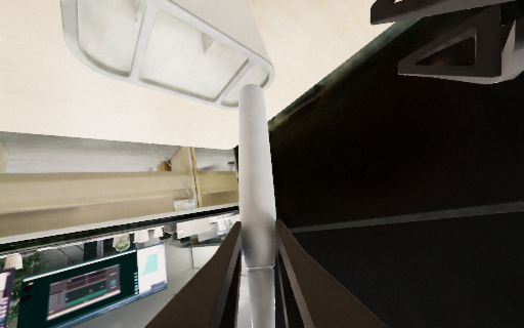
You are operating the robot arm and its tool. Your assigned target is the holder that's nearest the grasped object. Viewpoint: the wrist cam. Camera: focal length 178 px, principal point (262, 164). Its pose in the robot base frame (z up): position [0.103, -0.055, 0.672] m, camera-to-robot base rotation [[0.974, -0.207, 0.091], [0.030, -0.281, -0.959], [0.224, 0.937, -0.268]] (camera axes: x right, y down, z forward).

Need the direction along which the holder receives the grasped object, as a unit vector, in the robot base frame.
[0.00, 0.00, -1.00]

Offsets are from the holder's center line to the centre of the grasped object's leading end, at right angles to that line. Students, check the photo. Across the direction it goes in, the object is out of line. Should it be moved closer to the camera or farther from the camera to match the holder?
Farther

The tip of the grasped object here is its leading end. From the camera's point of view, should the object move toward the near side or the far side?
Toward the far side.

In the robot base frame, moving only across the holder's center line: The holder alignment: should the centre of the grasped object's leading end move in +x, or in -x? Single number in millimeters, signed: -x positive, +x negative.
2.8

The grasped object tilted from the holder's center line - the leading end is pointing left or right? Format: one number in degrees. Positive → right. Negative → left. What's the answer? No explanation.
7.7

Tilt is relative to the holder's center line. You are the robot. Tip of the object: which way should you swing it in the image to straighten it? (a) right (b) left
b

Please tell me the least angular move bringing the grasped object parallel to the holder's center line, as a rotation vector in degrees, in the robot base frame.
[13, 9, 0]

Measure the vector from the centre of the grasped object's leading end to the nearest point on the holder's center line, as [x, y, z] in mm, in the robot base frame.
[-2.8, -12.5, 0.0]

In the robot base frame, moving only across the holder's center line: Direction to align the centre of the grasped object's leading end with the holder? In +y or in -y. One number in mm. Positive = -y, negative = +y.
12.5

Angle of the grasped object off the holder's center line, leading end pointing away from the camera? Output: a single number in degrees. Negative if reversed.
14.2

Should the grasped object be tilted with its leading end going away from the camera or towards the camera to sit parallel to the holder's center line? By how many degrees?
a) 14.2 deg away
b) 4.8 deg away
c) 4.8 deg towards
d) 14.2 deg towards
d

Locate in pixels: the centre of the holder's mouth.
(246, 90)

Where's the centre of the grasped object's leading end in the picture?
(251, 94)

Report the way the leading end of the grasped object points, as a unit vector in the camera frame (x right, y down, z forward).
[-0.06, -0.87, 0.49]

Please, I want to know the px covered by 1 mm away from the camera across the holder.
0.6

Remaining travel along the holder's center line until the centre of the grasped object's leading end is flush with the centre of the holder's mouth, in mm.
14.7 mm

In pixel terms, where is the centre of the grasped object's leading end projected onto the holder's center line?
(249, 102)

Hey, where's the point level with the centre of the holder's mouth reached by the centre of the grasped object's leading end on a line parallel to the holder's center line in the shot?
(248, 81)
